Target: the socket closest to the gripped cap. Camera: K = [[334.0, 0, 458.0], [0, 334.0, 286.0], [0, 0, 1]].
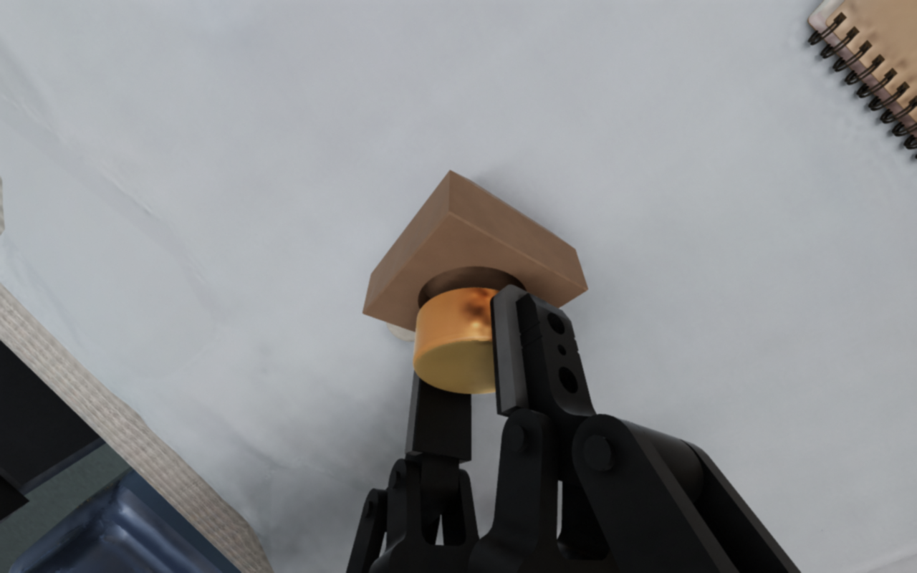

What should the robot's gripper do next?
It's lined up and straight, so slide it straight in.

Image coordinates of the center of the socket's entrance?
[472, 303]

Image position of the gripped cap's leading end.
[473, 323]

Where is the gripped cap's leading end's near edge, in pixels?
[472, 286]

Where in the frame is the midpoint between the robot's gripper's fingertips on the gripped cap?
[479, 344]

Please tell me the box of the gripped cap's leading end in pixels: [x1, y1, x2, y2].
[417, 286, 530, 351]

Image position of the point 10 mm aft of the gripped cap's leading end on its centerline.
[473, 347]

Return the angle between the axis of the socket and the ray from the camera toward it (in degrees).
53 deg

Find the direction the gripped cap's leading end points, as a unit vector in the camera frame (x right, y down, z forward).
[0.02, -0.76, 0.65]

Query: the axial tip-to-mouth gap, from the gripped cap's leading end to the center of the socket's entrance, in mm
9.0 mm

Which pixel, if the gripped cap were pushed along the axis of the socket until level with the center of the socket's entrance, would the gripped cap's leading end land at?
[472, 303]

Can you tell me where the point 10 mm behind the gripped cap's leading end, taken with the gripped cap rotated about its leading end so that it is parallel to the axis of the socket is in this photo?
[474, 347]

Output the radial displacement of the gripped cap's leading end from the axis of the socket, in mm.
0.3 mm
